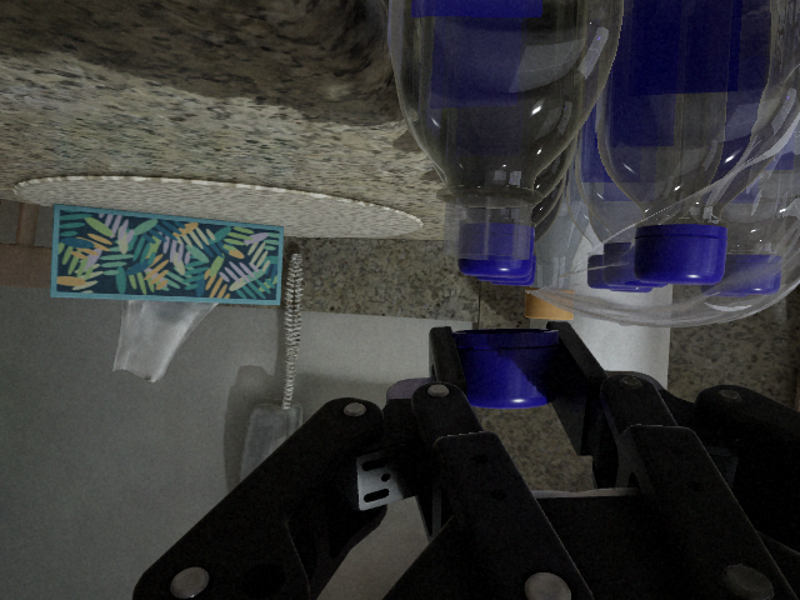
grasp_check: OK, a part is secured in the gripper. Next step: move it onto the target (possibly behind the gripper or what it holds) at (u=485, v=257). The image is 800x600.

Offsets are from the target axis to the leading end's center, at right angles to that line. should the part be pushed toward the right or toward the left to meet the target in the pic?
toward the left
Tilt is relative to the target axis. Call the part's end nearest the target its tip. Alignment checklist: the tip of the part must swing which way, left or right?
right
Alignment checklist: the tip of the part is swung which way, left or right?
left
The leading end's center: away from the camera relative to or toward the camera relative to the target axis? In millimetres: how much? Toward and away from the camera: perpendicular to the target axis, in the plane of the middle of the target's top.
Can't tell exactly from this view: probably between 23.0 mm toward and 1.0 mm toward. I'd look again from closer, or from another side.
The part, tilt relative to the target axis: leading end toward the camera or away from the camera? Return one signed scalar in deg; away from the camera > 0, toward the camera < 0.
+1
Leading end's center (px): (502, 331)
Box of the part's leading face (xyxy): [449, 328, 558, 333]
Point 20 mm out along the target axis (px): (482, 323)
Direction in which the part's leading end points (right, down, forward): [-0.02, -1.00, 0.01]
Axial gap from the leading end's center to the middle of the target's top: 21.4 mm
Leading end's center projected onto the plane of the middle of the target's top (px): (506, 256)
